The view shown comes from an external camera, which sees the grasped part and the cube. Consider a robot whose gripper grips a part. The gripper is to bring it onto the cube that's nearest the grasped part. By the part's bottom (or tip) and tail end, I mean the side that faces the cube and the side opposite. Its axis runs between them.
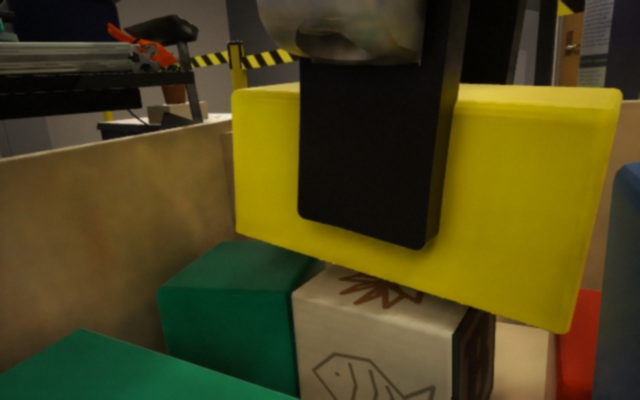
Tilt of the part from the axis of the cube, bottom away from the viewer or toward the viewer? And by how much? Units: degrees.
3° away

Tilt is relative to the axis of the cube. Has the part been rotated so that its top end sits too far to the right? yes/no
yes

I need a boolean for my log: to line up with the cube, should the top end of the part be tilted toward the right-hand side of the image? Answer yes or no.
no

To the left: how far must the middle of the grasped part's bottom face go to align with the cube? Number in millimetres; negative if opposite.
0.4

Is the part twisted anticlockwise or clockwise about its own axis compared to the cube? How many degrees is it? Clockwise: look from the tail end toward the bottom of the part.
1° clockwise
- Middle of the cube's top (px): (398, 275)
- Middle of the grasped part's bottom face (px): (400, 243)
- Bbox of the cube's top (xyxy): [287, 238, 500, 337]
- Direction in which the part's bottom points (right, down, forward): [0.00, 0.95, 0.33]
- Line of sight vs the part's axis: 66°
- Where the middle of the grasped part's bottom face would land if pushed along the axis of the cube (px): (400, 275)
